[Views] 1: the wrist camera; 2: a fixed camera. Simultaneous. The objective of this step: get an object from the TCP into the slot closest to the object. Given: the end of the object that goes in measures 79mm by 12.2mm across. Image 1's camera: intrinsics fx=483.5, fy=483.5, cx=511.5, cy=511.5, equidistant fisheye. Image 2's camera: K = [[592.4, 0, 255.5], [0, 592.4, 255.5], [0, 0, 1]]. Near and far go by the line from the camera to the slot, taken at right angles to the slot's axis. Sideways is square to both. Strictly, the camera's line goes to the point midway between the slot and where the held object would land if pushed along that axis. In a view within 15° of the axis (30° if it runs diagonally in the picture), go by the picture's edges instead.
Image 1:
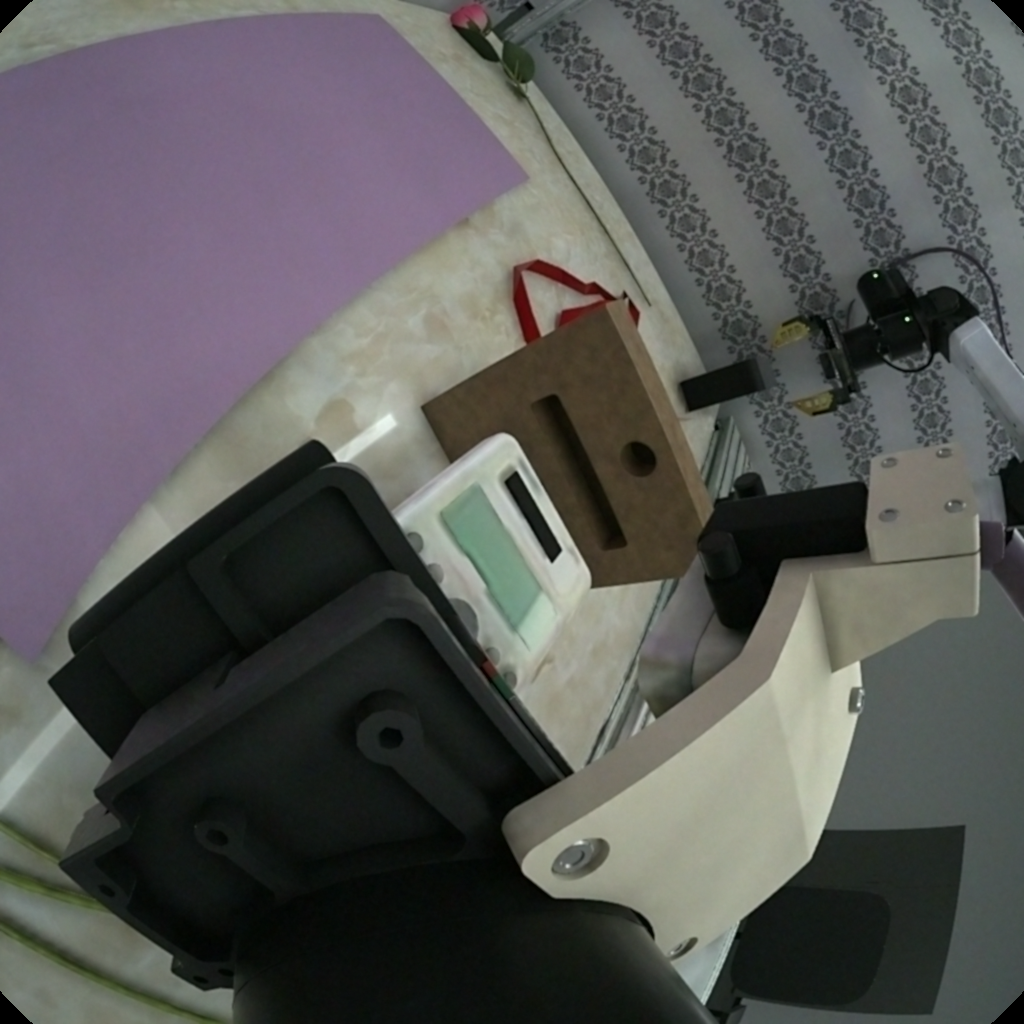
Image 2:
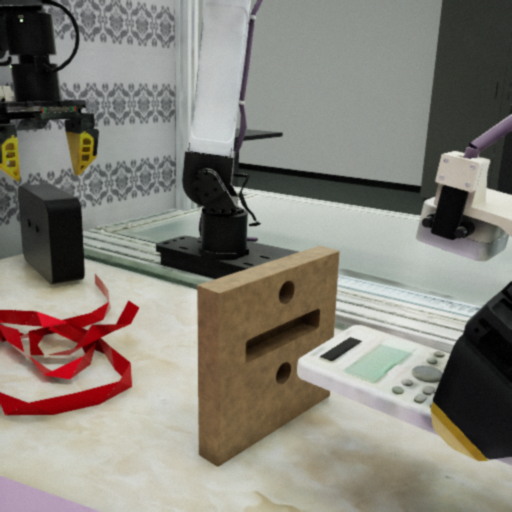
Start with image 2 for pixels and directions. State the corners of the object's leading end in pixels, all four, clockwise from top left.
x=295, y=358, x=353, y=323, x=352, y=338, x=295, y=374

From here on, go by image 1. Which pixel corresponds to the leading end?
x=546, y=510

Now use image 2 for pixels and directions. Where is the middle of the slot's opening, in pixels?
x=285, y=333

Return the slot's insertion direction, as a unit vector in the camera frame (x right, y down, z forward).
[-0.74, -0.22, 0.64]

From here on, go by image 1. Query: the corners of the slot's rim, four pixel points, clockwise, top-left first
x=528, y=404, x=556, y=391, x=629, y=546, x=601, y=551

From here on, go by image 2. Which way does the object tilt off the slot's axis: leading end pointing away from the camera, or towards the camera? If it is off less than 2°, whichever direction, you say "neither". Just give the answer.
Towards

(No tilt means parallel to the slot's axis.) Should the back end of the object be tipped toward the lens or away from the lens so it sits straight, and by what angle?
Toward the lens, 3.1°

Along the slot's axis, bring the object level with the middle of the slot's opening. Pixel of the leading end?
x=284, y=331

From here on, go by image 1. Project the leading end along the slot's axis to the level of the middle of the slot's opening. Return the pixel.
x=583, y=474

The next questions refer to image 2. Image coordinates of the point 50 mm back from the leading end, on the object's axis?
x=392, y=371

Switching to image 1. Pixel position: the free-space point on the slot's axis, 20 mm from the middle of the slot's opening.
x=561, y=494

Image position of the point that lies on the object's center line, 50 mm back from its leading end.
x=480, y=583

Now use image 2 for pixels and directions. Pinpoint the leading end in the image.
x=326, y=347

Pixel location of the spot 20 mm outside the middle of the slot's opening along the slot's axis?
x=306, y=342

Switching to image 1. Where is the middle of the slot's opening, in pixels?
x=580, y=476

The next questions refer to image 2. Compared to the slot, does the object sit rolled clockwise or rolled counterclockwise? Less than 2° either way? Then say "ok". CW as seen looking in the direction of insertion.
ok

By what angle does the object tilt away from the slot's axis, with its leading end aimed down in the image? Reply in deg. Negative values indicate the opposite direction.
1.2

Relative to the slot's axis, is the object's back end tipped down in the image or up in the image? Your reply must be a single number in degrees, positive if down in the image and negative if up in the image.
-1.2

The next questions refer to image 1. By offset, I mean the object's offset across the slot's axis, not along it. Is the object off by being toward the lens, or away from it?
Toward the lens, 2.2 mm.

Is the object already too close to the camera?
Yes
